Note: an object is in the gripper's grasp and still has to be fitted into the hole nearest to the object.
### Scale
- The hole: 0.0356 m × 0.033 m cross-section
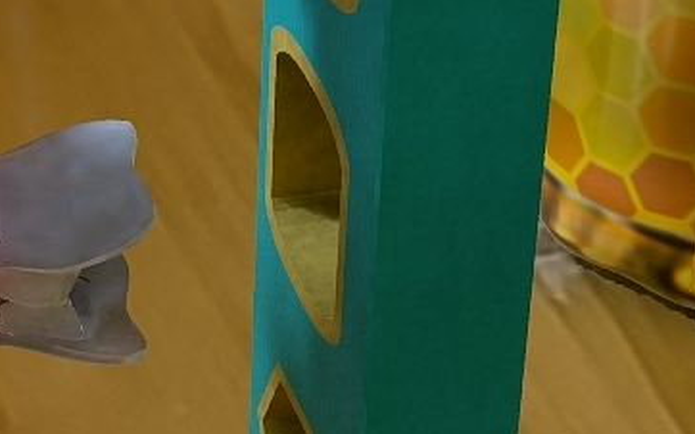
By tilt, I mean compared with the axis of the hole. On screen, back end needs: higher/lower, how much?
Lower, 3°

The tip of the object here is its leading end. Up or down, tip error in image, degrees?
Down 3°

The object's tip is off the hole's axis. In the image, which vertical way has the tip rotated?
Down

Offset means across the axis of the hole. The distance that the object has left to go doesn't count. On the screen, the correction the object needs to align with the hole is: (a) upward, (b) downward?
(a) upward

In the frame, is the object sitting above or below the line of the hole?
Below

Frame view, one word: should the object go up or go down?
up

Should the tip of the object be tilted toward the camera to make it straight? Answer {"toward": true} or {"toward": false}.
{"toward": false}

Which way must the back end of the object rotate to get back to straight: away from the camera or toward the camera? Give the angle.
Toward the camera, 3°

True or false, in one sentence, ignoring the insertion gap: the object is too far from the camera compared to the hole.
True, it is too far from the camera.
